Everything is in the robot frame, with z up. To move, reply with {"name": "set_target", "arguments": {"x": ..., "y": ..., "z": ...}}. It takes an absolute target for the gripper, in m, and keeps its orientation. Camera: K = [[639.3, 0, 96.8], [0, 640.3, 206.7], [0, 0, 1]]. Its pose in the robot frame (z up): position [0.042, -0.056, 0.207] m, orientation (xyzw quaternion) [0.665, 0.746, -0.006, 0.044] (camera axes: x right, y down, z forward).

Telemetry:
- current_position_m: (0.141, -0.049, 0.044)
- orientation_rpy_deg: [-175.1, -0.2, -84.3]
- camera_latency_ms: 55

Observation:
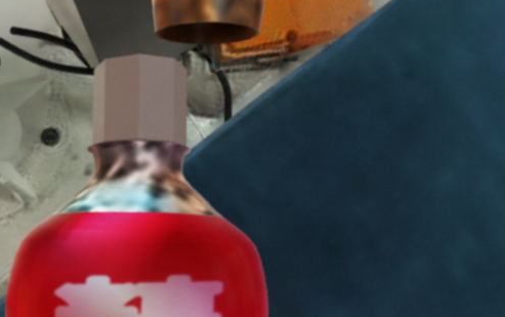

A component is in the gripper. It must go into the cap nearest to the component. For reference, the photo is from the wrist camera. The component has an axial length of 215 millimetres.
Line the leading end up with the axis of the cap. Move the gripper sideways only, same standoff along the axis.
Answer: {"name": "set_target", "arguments": {"x": 0.140, "y": -0.031, "z": 0.042}}

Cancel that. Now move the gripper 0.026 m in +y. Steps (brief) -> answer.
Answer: Now at (0.141, -0.049, 0.044)
Move by (0.000, 0.026, 0.000)
x: 0.141 + 0.000 = 0.141
y: -0.049 + 0.026 = -0.023
z: 0.044 + 0.000 = 0.044
So: {"name": "set_target", "arguments": {"x": 0.141, "y": -0.023, "z": 0.044}}
